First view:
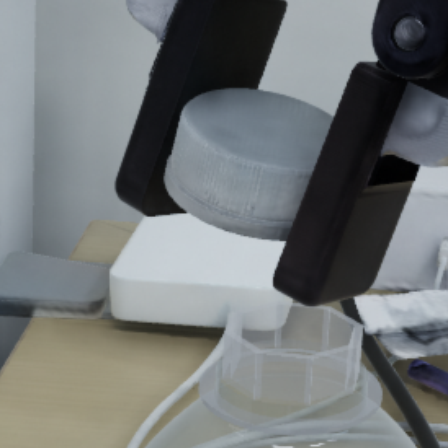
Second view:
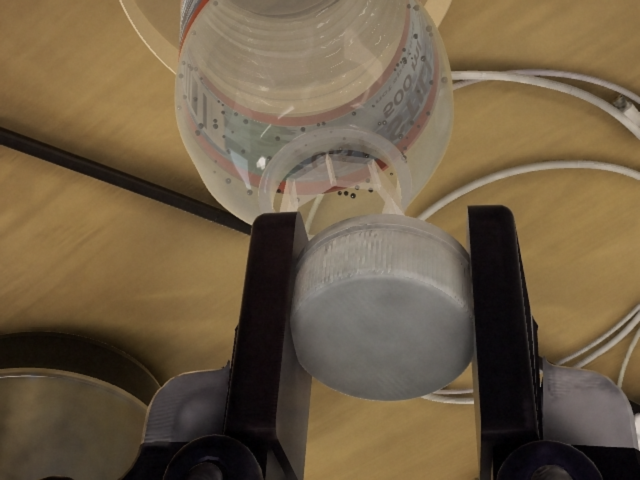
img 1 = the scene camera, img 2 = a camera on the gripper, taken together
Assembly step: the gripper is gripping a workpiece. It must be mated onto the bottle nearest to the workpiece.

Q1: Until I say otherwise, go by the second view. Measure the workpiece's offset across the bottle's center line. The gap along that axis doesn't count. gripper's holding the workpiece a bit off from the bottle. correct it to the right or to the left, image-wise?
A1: to the left

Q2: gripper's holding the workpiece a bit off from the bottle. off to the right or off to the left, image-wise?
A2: to the right

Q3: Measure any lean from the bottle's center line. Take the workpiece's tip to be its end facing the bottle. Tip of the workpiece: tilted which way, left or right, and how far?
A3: 12° to the right

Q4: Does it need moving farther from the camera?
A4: Yes.

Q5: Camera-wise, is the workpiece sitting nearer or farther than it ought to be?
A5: nearer

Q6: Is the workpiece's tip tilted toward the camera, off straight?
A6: No.
